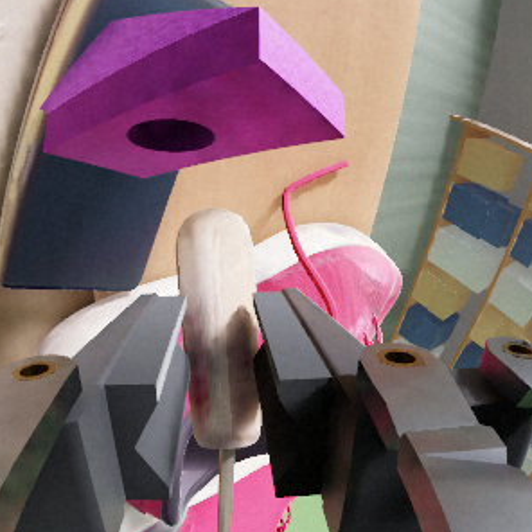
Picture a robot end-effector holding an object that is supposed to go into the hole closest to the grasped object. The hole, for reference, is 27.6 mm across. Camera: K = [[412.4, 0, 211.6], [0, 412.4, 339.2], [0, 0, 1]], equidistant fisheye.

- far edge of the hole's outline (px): (172, 152)

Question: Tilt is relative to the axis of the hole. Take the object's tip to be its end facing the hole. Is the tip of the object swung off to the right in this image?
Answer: No.

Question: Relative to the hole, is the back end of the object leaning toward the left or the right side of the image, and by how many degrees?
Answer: Toward the right side, 6 degrees
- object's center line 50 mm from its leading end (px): (223, 382)
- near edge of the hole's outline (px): (169, 118)
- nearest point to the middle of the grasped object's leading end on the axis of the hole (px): (166, 212)
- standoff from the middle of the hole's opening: 2.47 cm

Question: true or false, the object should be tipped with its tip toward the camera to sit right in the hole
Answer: true

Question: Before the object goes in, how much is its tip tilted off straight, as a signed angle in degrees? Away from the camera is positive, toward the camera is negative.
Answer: +5°
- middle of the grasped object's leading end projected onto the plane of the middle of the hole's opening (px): (214, 134)
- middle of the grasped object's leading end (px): (211, 211)
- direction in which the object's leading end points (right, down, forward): [-0.07, -1.00, -0.02]
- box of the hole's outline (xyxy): [126, 119, 215, 152]
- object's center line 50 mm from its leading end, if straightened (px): (205, 380)
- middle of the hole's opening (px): (170, 137)
